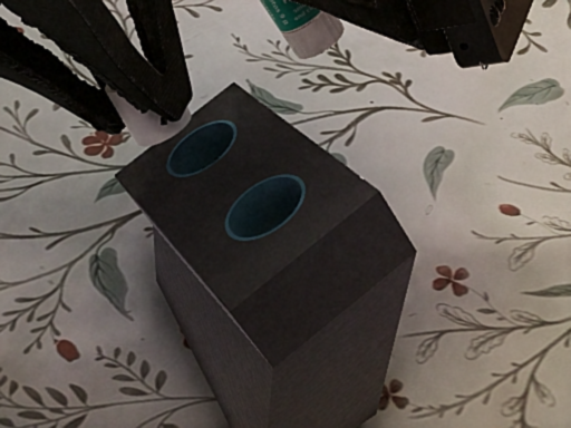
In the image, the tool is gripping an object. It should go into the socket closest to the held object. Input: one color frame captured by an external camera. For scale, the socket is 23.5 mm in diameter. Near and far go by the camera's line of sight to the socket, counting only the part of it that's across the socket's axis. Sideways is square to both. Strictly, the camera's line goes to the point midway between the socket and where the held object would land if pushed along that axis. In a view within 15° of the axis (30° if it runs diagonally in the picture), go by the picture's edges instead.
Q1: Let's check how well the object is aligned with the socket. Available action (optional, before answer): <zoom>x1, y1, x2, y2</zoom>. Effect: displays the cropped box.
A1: <zoom>120, 90, 290, 260</zoom>
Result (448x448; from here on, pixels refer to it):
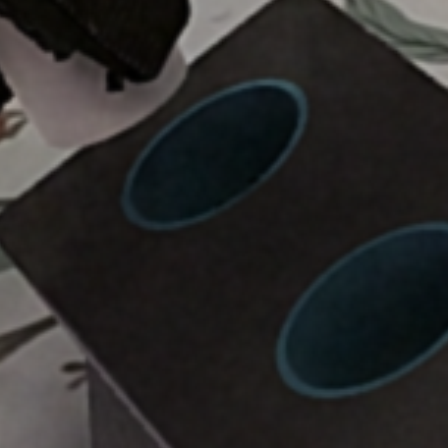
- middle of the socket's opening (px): [213, 153]
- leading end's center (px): [114, 101]
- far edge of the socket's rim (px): [186, 116]
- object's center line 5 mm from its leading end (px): [94, 66]
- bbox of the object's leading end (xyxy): [40, 53, 188, 150]
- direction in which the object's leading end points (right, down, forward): [0.42, 0.78, 0.46]
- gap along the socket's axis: 10.1 mm
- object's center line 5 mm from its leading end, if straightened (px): [91, 70]
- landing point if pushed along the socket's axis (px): [158, 161]

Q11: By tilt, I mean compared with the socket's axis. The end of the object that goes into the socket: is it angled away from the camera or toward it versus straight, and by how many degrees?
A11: Toward the camera, 6°

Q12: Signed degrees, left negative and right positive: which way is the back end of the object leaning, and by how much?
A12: +6°

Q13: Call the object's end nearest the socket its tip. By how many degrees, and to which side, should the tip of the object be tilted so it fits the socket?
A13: 6° to the right

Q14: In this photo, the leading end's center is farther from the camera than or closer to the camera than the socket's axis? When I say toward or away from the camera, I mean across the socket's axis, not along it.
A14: farther
